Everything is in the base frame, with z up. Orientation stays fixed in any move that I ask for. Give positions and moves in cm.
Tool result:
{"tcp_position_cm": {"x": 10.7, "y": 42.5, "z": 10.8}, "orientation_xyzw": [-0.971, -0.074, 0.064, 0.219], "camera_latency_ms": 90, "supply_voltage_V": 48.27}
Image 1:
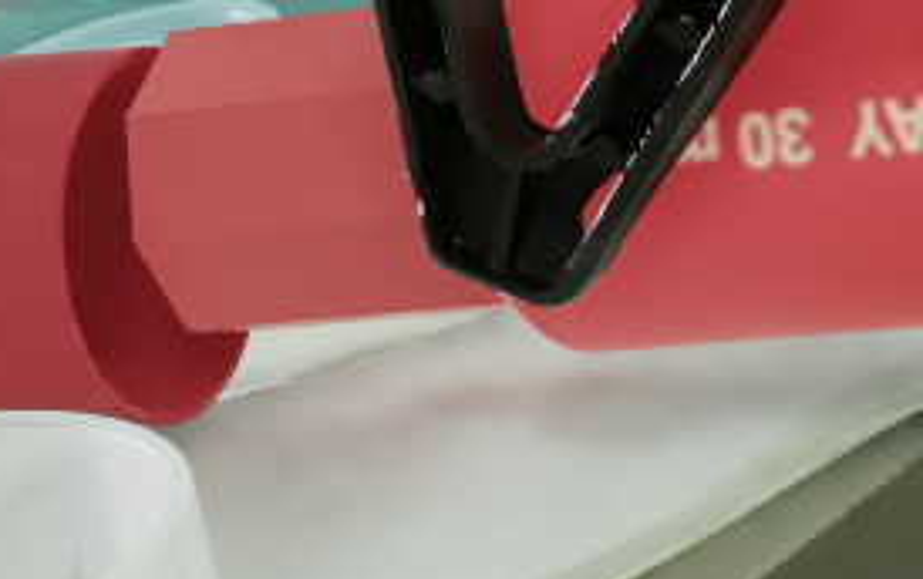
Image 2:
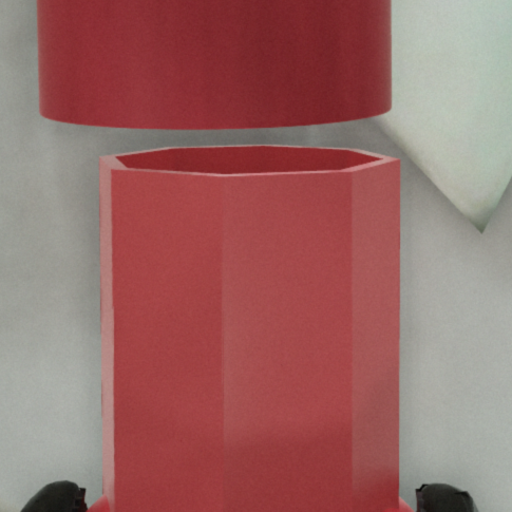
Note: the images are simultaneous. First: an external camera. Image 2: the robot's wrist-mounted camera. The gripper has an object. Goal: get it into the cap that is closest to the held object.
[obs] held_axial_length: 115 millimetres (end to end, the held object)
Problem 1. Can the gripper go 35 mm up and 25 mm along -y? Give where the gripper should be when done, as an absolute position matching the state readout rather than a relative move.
{"x": 10.7, "y": 40.0, "z": 14.3}
